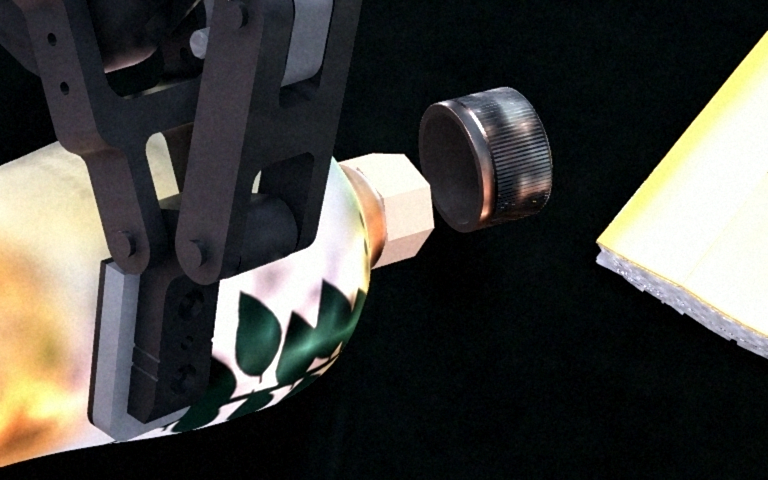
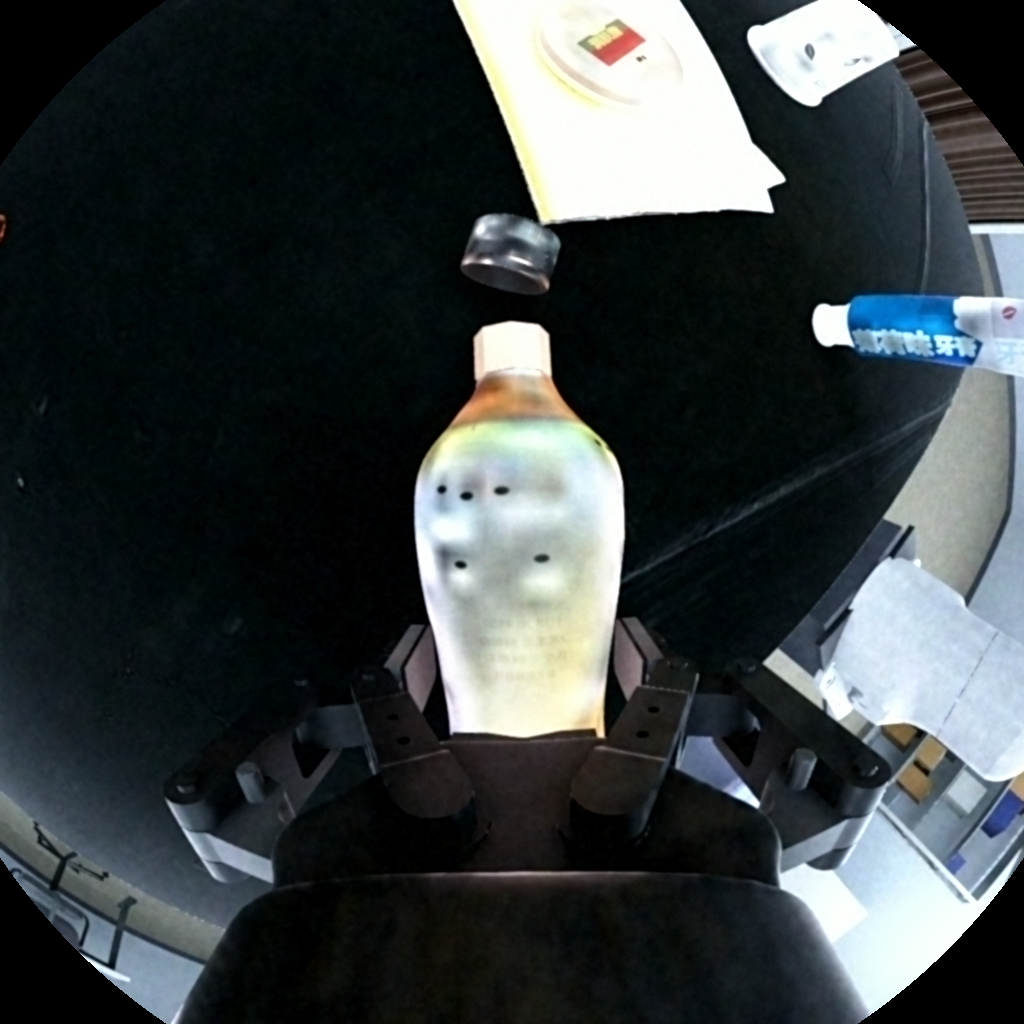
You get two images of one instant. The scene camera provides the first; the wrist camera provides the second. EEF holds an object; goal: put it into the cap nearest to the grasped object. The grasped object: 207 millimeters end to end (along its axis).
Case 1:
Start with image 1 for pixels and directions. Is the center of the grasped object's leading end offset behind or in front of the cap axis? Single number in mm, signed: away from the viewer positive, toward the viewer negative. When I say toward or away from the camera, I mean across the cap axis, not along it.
-6.3
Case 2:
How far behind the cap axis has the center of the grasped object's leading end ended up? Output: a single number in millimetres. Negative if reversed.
-6.3
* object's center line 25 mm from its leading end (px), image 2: (514, 405)
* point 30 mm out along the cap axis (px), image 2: (480, 359)
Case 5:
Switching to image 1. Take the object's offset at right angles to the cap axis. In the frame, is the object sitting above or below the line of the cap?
Below
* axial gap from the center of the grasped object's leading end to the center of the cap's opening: 19.1 mm
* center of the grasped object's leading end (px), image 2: (511, 335)
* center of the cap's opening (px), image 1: (451, 168)
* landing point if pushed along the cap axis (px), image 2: (526, 284)
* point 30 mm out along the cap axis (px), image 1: (335, 199)
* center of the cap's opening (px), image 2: (503, 279)
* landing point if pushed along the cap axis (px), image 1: (467, 184)
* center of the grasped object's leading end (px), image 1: (394, 204)
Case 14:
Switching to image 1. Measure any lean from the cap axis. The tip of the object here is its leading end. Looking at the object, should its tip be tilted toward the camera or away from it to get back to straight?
toward
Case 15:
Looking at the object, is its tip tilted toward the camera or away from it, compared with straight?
away
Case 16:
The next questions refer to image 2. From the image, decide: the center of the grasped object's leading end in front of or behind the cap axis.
in front
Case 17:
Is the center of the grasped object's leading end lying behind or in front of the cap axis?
in front
